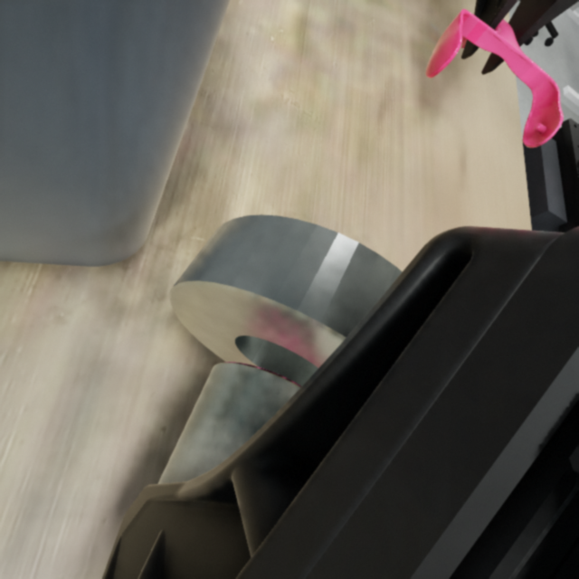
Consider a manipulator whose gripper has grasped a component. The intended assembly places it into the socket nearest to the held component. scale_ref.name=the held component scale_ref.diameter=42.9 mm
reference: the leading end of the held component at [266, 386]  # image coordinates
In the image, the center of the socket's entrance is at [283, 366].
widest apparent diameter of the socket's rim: 113 px
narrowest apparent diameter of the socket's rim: 30 px
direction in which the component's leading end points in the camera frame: [0.31, -0.79, 0.52]
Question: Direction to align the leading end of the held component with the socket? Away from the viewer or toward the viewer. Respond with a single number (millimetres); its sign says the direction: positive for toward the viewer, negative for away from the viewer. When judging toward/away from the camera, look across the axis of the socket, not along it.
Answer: +2.0
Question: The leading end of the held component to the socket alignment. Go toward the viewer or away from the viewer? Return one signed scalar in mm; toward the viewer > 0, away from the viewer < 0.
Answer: +2.0
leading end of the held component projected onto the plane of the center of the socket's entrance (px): [277, 364]
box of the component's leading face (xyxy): [214, 359, 320, 409]
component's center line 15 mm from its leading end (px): [251, 425]
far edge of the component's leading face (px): [260, 398]
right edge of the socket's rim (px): [334, 393]
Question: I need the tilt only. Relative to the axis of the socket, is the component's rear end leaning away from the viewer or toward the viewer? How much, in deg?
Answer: 4.1° toward
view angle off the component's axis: 74.7°
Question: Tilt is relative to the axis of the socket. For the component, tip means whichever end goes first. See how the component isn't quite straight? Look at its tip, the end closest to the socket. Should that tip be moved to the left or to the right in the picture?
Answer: Right
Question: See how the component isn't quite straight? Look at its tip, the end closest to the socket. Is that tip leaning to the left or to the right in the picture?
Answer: Left
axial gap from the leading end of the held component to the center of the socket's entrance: 9.5 mm
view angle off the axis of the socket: 74.7°
